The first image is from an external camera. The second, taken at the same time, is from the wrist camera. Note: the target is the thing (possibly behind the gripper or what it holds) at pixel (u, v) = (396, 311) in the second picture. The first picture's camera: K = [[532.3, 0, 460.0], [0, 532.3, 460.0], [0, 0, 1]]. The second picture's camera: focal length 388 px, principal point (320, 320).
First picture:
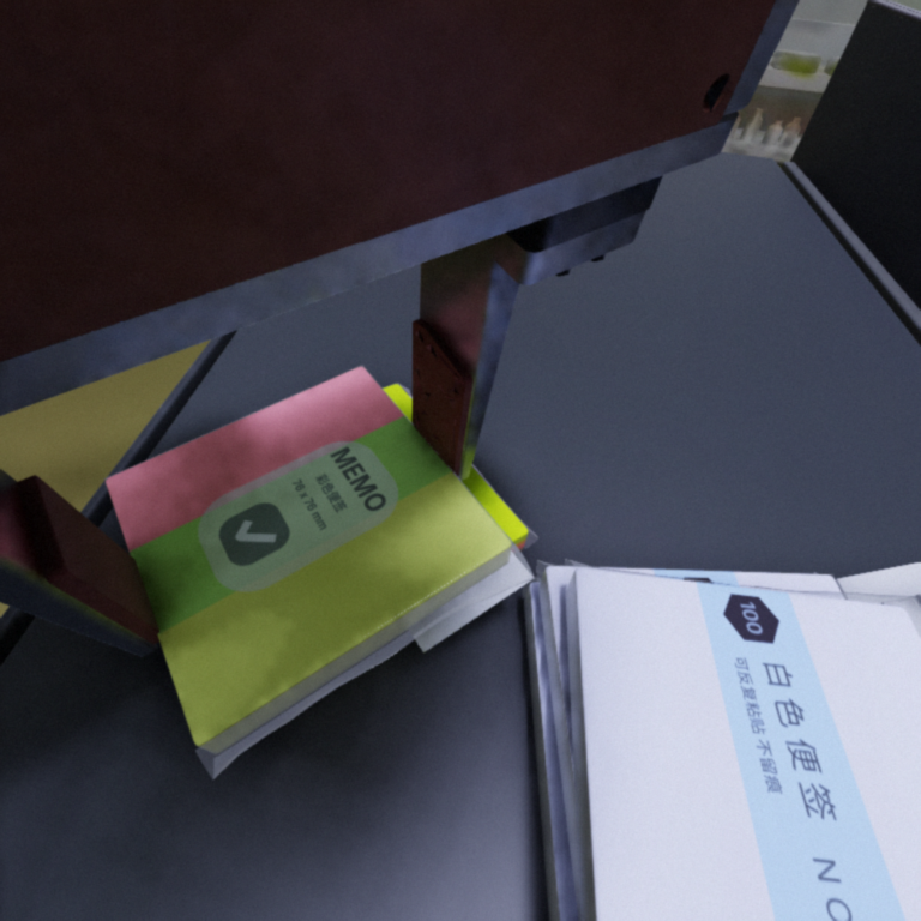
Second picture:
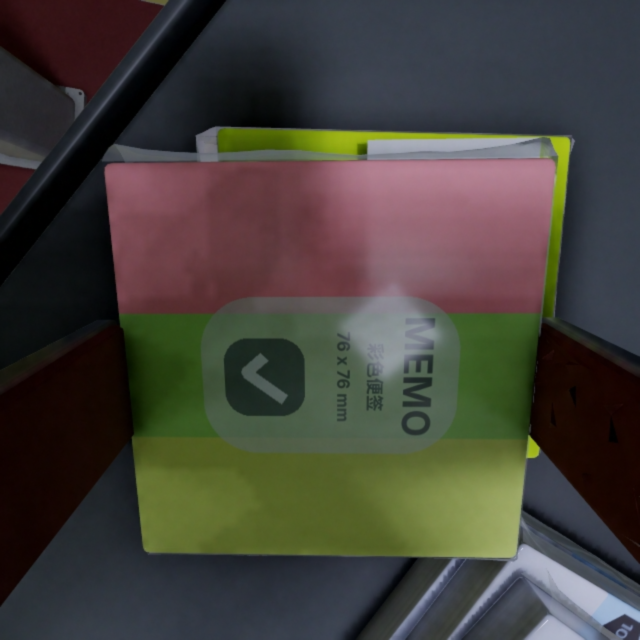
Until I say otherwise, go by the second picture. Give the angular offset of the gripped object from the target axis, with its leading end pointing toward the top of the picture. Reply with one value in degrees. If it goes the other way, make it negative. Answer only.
1

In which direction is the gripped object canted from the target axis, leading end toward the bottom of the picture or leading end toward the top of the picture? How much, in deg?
1° up

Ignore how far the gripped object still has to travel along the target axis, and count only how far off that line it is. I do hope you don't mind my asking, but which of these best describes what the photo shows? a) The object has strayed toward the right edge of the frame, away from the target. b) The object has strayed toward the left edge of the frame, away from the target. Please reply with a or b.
b

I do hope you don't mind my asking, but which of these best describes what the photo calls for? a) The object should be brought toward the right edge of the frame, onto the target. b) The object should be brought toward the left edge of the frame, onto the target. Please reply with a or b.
a

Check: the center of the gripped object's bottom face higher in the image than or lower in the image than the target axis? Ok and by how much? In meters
0.0105 m lower

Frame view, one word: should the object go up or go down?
up

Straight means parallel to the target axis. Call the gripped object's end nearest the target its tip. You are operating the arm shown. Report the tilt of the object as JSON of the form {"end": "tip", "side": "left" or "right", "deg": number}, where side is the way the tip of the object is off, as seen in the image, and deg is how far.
{"end": "tip", "side": "right", "deg": 7}

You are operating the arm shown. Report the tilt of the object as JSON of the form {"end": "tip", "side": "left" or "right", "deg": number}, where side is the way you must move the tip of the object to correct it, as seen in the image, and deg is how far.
{"end": "tip", "side": "left", "deg": 7}
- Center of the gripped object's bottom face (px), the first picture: (312, 530)
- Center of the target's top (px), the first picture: (350, 495)
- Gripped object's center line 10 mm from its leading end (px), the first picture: (302, 510)
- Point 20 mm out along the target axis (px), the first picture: (344, 449)
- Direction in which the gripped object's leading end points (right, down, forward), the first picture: [0.01, 0.61, 0.79]
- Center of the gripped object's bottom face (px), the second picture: (330, 365)
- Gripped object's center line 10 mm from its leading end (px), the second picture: (330, 380)
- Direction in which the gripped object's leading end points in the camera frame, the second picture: [0.03, -0.18, 0.98]
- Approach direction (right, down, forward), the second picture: [-0.09, -0.17, 0.98]
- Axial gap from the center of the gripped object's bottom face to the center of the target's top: 0.0065 m
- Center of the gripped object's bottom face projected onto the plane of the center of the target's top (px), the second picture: (327, 357)
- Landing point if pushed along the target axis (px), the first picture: (315, 544)
